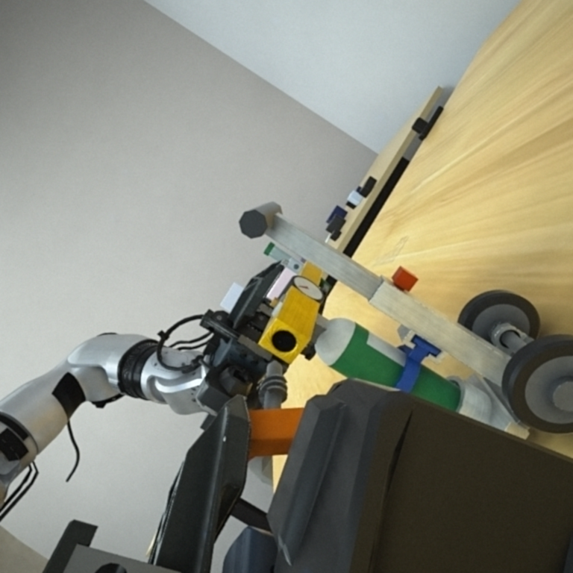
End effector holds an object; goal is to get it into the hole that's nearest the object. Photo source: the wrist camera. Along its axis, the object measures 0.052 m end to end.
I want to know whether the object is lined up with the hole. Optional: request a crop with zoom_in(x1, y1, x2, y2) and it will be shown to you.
zoom_in(220, 300, 340, 420)
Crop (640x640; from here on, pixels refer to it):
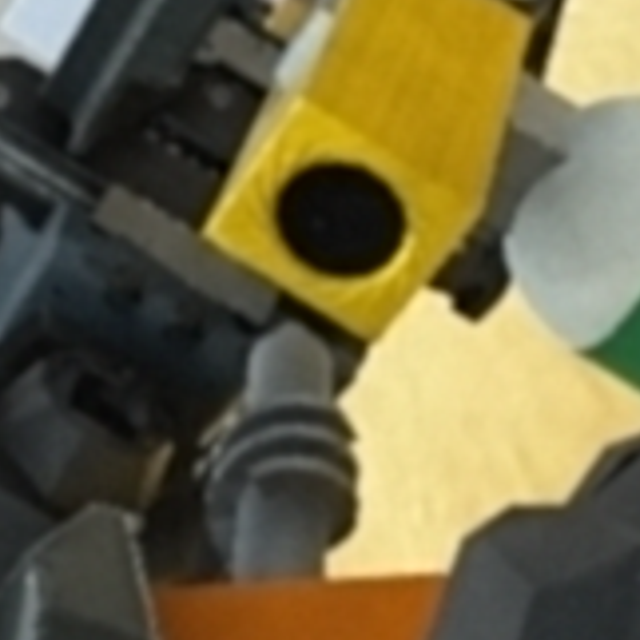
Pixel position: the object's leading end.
(292, 335)
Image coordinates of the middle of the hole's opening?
(338, 222)
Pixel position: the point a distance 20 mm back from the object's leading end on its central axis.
(285, 480)
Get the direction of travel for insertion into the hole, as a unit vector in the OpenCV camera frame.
[0.18, -0.40, 0.90]
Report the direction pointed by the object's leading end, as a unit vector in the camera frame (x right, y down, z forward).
[0.00, -0.41, 0.91]
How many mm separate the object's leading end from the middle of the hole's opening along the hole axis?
15.6 mm
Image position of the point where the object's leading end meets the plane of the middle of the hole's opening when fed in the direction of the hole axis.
(326, 241)
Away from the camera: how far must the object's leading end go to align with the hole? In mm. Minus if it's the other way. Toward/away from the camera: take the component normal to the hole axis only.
-2.5
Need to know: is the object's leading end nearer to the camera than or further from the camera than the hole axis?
further
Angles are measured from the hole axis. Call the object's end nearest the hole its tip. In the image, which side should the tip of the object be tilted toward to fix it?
Right
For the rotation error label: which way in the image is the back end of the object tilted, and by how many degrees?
Right, 10°
